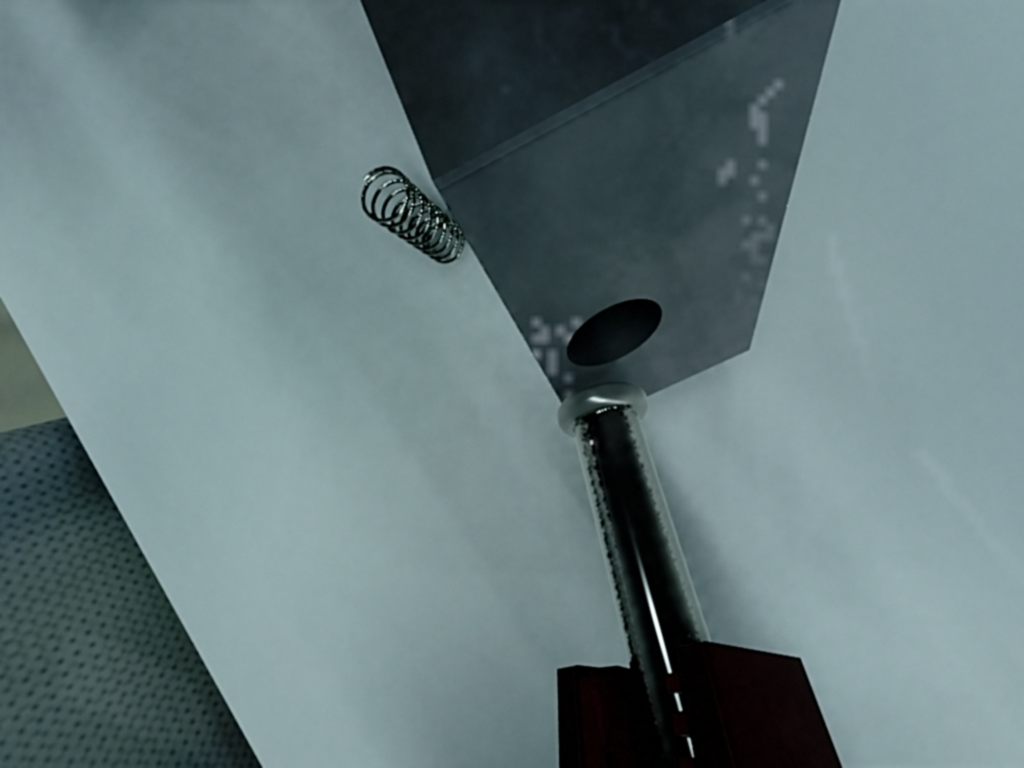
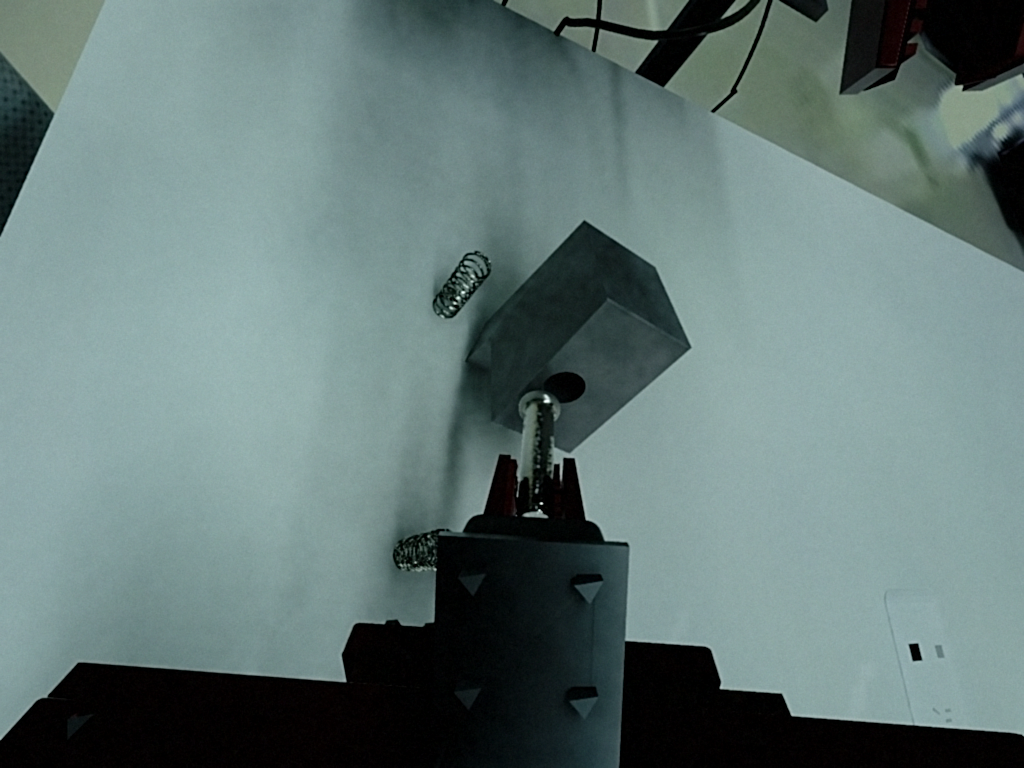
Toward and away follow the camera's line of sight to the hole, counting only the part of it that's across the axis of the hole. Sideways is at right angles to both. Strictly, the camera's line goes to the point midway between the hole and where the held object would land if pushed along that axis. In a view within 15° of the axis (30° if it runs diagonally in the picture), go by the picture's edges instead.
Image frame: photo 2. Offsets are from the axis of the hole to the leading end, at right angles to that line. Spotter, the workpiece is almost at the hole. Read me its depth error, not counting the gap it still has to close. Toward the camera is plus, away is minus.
-0.9 mm

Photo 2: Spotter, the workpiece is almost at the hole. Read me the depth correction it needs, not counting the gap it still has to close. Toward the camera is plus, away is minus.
+0.9 mm

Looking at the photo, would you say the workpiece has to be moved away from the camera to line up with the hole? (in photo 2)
No

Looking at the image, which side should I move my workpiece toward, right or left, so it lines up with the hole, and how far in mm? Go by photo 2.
Right, 10.7 mm

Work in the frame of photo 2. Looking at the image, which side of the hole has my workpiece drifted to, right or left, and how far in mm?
Left, 10.7 mm

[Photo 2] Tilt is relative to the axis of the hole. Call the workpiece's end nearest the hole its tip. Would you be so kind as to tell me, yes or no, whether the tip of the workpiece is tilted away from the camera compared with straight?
Yes

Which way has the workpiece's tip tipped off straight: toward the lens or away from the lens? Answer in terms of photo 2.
Away from the lens, by 8.9°.

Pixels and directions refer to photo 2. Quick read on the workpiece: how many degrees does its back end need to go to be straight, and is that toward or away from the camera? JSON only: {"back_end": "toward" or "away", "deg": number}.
{"back_end": "away", "deg": 8.9}

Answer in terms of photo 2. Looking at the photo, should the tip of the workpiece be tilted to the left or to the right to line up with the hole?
To the left.

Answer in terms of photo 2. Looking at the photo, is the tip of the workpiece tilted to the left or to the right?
To the right.
